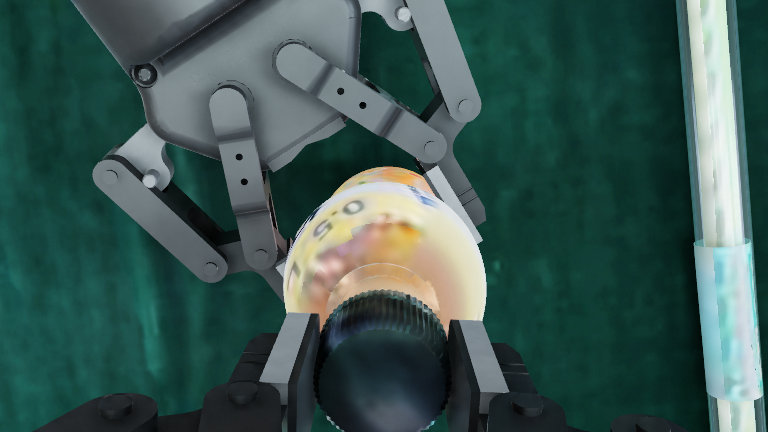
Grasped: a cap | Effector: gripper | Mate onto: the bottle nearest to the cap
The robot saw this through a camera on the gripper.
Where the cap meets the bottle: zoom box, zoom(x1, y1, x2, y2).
zoom(270, 222, 480, 432)
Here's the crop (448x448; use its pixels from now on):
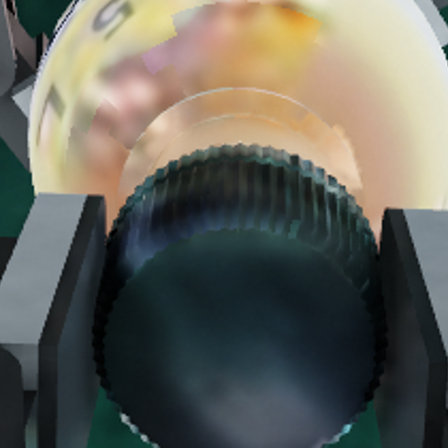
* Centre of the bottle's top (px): (239, 249)
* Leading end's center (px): (241, 271)
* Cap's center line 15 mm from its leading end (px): (239, 342)
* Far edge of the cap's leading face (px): (236, 394)
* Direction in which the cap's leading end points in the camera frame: [0.01, -0.28, 0.96]
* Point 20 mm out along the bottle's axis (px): (237, 307)
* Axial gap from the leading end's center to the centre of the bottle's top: 0.74 cm
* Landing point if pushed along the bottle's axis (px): (242, 251)
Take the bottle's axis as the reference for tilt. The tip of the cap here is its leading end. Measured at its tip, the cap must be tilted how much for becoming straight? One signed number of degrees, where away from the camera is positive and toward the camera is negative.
+10°
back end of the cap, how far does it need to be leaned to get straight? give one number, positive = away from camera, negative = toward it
-10°
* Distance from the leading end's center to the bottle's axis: 0.04 cm
